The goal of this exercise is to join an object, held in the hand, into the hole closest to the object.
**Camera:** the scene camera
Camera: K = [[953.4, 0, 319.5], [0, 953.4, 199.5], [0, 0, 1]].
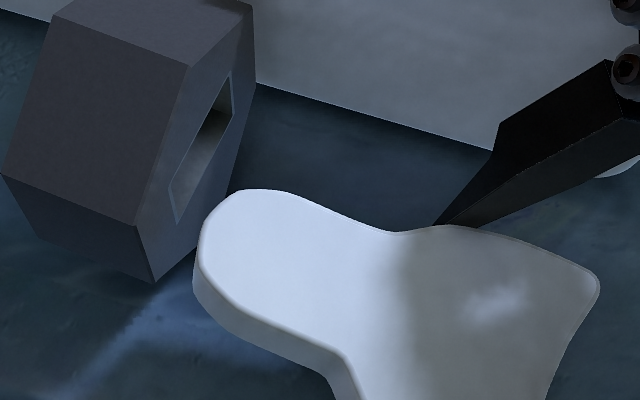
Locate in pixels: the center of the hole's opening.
(203, 147)
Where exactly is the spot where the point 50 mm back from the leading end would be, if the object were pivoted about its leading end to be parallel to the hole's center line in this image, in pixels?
(418, 321)
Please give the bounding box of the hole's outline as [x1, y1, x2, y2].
[170, 74, 232, 220]
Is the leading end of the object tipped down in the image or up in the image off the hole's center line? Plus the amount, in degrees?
up, 3.5°
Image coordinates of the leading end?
(201, 235)
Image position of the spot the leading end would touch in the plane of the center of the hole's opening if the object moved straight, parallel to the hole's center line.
(163, 220)
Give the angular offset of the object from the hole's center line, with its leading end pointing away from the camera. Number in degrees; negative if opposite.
-7.3
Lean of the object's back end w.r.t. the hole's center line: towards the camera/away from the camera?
away
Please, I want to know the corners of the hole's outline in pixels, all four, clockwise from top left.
(228, 74), (232, 116), (178, 220), (170, 184)
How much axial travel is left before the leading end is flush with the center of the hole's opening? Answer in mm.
9 mm
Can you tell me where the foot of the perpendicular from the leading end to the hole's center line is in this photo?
(239, 161)
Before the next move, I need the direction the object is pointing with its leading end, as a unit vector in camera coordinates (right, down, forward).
[-0.91, -0.42, 0.00]
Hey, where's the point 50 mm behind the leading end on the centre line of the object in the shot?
(411, 332)
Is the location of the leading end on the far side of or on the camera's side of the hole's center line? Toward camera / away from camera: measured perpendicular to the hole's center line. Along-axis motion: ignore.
camera's side
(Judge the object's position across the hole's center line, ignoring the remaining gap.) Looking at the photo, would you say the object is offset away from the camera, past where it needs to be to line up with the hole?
No
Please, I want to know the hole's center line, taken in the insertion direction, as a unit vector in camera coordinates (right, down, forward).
[-0.93, -0.36, 0.13]
